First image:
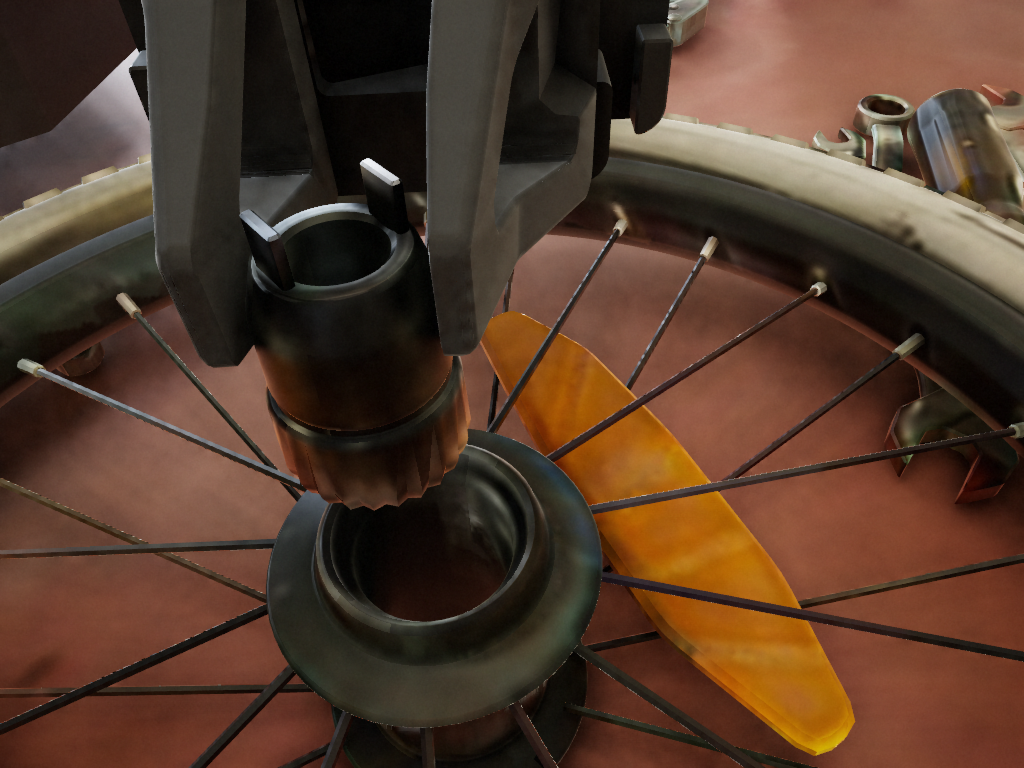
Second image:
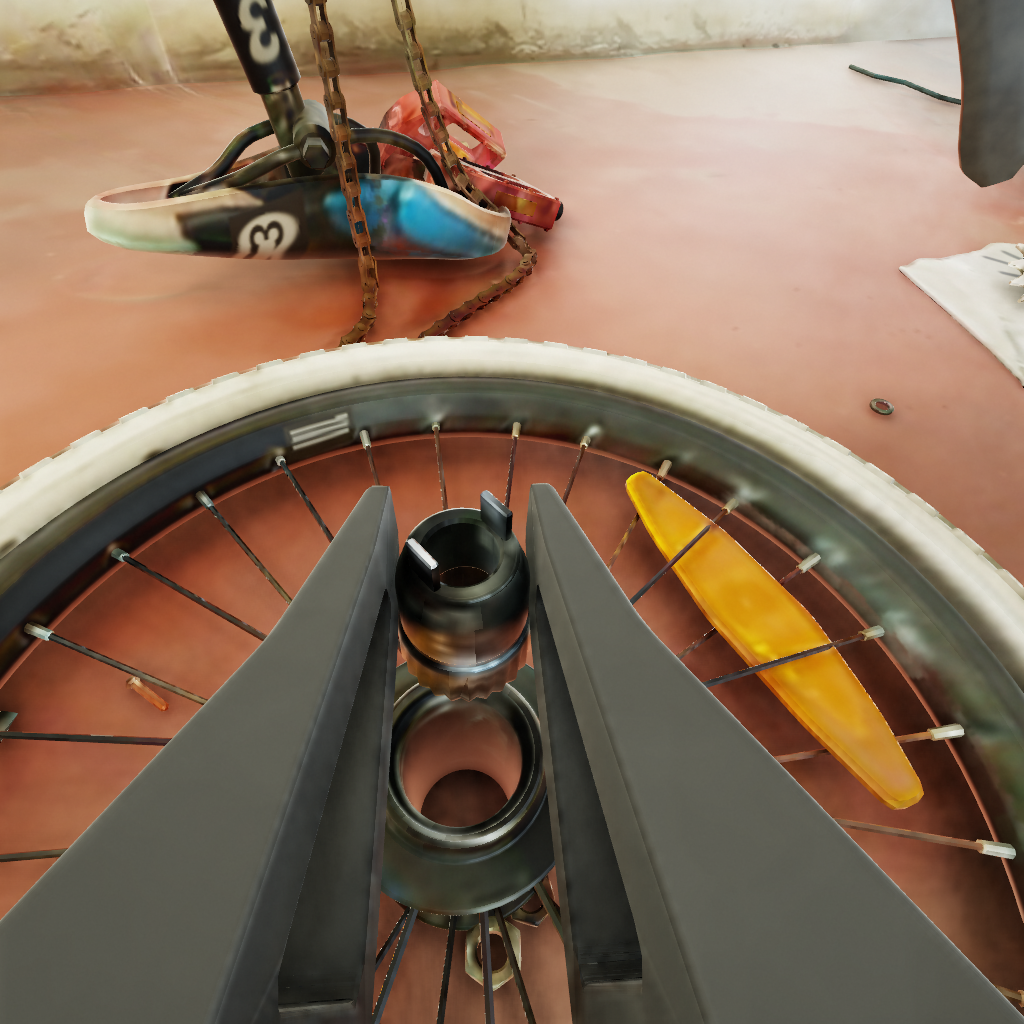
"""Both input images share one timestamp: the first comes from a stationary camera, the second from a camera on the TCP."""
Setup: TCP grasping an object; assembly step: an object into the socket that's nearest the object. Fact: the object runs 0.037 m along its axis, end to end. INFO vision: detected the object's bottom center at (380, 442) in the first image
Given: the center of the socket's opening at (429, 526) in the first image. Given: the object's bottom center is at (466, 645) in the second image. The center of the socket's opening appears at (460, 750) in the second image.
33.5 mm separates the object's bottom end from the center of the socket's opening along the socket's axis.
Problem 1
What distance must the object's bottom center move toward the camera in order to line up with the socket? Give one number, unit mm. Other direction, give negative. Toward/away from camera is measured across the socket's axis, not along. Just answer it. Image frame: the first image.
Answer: -7.9

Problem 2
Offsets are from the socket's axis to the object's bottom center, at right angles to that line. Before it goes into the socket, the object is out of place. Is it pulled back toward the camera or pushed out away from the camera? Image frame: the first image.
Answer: Pulled back

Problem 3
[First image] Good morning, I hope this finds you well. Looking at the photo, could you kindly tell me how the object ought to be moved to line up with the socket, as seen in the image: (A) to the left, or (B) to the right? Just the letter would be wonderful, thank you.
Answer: B

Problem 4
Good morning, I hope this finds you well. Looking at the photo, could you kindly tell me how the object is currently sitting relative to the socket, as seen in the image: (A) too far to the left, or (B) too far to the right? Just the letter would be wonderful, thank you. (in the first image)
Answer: A

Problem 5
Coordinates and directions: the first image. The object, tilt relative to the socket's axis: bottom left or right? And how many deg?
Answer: left, 0.6 degrees
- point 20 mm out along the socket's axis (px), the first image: (414, 453)
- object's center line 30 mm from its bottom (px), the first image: (336, 255)
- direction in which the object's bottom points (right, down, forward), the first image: [0.03, 0.69, 0.72]
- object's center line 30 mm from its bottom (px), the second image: (461, 554)
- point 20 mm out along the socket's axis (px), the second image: (457, 717)
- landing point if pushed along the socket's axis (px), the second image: (469, 711)
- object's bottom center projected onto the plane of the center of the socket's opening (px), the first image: (413, 572)
